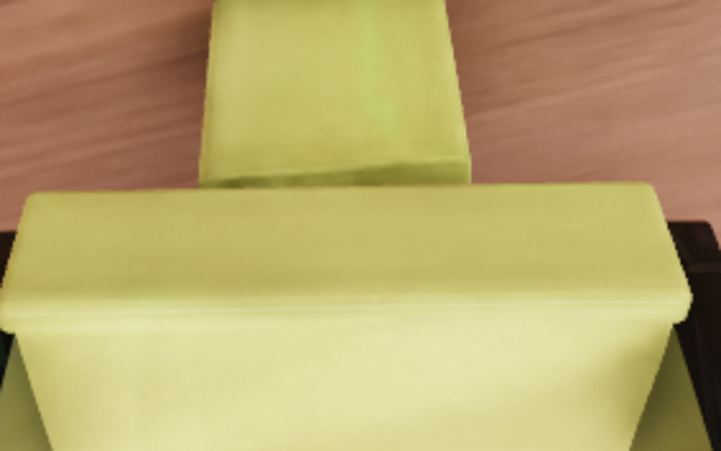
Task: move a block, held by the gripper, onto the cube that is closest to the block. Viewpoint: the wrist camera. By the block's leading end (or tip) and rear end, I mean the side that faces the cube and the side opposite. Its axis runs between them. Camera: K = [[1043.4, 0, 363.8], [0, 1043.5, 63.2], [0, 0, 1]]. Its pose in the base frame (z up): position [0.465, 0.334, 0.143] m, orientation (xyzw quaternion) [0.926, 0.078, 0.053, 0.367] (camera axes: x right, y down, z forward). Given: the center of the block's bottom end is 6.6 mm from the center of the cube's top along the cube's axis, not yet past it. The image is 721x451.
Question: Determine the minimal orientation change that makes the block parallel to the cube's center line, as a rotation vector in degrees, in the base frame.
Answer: [4, 1, 0]
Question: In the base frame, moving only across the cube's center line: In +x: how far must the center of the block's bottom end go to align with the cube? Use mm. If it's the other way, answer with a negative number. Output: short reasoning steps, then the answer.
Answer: Move right ≈ 0.1 mm, along [0.98, 0.19, 0.00]
Move away from the camera ≈ 5.0 mm, along [0.19, -0.98, 0.00]
x: 0.1 × 0.98 + 5.0 × 0.19 = 1.0 mm
So: 1.0
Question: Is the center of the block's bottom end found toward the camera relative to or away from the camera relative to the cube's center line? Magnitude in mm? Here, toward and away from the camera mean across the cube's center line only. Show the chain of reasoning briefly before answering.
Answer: Leading end at (342, 276), cube at (343, 253)
Gap along the axis ≈ 6.6 mm
Pushed straight on, it lands at (341, 226)
Its miss has a component of 27.3 px toward the camera
Scale that way ≈ 5.49 px/mm
Offset = 27.3 / 5.49 = 5.0 mm
So: 5.0 mm toward
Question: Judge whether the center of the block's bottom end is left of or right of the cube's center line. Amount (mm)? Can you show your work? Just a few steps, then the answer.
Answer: Leading end at (342, 276), cube at (343, 253)
Gap along the axis ≈ 6.6 mm
Pushed straight on, it lands at (341, 226)
Its miss has a component of 1.3 px left
Scale that way ≈ 9.01 px/mm
Offset = 1.3 / 9.01 = 0.1 mm
So: 0.1 mm left
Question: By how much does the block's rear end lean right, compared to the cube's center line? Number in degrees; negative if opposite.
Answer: 0
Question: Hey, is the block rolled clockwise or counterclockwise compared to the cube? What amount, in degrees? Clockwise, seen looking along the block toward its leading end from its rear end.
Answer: 5° clockwise
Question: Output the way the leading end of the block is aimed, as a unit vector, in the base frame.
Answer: [0.02, -0.07, -1.00]
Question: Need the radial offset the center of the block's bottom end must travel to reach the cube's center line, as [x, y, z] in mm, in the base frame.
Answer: [1.1, -4.9, 0.0]
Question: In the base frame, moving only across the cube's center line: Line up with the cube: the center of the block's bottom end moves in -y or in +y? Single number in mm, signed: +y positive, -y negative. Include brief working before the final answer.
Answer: Move right ≈ 0.1 mm, along [0.98, 0.19, 0.00]
Move away from the camera ≈ 5.0 mm, along [0.19, -0.98, 0.00]
y: 0.1 × 0.19 + 5.0 × -0.98 = -4.9 mm
So: -4.9
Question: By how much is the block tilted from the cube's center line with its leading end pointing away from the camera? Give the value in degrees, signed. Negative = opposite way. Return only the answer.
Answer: 4
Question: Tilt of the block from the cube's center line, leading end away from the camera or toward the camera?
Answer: Away
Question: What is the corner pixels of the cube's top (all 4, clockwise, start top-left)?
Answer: (188, 180), (473, 157), (474, 316), (234, 334)
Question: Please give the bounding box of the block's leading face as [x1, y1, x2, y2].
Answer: [25, 175, 654, 363]
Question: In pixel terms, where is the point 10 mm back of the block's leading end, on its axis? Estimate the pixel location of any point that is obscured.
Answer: (344, 358)
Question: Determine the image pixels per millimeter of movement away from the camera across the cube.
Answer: 5.3
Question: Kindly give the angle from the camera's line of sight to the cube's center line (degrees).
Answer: 54
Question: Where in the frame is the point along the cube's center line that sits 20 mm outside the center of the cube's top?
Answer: (348, 419)
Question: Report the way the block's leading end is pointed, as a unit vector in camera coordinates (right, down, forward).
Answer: [-0.03, -0.64, 0.77]
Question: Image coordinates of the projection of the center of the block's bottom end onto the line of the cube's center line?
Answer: (344, 303)
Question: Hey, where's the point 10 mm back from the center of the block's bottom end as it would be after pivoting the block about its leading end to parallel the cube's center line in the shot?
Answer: (345, 362)
